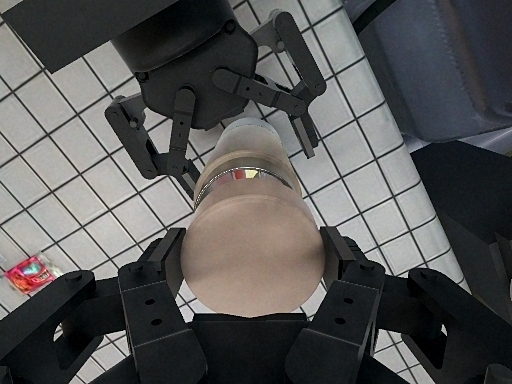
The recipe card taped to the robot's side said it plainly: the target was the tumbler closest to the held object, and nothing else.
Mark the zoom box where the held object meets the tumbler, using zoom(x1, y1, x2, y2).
zoom(170, 120, 380, 330)
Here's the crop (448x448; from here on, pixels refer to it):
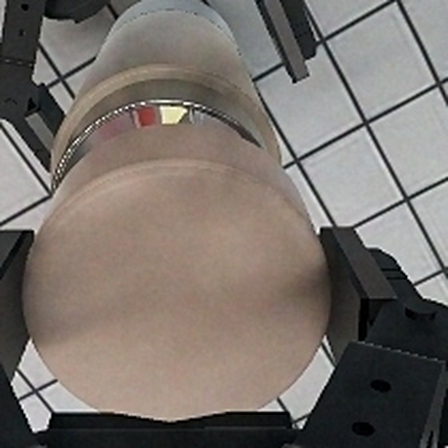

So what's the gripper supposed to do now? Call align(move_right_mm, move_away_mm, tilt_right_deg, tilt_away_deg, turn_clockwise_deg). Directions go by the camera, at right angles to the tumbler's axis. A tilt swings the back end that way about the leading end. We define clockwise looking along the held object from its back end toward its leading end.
align(-3.1, -6.8, 1, 0, 0)
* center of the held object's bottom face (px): (177, 249)
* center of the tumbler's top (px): (165, 209)
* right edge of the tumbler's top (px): (281, 211)
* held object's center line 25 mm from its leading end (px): (176, 307)
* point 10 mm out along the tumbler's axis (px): (164, 227)
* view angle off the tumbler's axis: 25°
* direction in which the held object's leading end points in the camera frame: [0.00, -0.34, 0.94]
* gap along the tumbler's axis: 7.8 mm
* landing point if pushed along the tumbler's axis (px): (177, 234)
